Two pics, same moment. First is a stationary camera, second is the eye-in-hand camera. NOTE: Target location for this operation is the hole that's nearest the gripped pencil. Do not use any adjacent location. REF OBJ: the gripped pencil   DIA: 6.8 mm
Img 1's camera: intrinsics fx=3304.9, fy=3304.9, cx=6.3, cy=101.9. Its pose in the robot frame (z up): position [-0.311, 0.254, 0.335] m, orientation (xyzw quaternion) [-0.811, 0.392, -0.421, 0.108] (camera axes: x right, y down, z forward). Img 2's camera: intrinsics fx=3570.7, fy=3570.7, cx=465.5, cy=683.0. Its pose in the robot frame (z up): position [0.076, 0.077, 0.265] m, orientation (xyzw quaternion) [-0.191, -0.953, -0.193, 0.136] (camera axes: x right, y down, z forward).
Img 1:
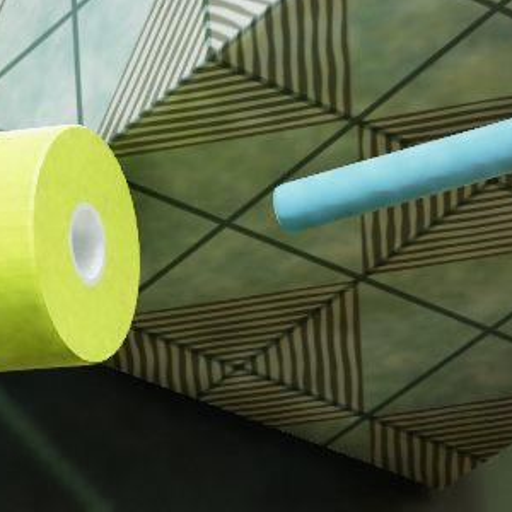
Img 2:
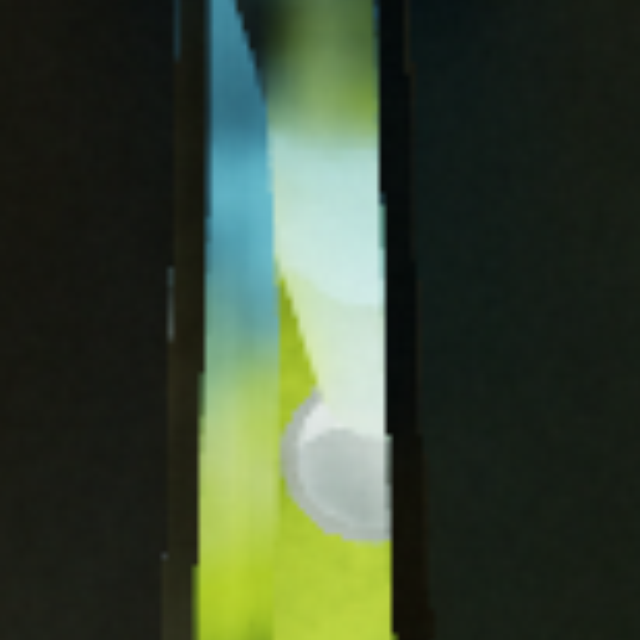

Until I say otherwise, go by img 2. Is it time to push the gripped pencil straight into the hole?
No. Swing the gripped pencil's tail end 7 degrees to the right and 9 degrees toward the top of the picture, pivoting on its leading end. Shift the gripped pencil 2.4 mm to the right and 1.7 mm toward the top of the picture. Then guide it straight in.

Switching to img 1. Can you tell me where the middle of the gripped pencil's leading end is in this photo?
(279, 211)

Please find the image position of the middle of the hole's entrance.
(87, 243)

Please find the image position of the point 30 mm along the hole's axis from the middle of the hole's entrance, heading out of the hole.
(288, 225)

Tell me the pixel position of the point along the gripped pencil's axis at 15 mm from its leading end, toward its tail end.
(383, 181)

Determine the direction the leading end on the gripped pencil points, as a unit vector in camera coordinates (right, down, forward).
[-0.89, 0.27, 0.36]

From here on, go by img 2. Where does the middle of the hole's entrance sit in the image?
(368, 457)

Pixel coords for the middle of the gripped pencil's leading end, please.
(378, 381)

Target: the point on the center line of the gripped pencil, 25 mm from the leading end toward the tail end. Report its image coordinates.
(374, 342)

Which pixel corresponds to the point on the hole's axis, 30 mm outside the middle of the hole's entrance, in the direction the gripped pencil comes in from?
(422, 345)

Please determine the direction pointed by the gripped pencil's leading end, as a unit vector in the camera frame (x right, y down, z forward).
[-0.02, -0.01, 1.00]

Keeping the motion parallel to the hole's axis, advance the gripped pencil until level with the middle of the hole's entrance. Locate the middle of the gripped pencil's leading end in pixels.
(332, 481)

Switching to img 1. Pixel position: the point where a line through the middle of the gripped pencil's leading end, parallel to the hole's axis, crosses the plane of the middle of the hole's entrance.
(93, 228)

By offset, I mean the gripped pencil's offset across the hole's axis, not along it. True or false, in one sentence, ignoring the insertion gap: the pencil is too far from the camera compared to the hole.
True, it is too far from the camera.

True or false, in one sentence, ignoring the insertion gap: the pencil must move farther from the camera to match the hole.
False, it must not move farther from the camera.
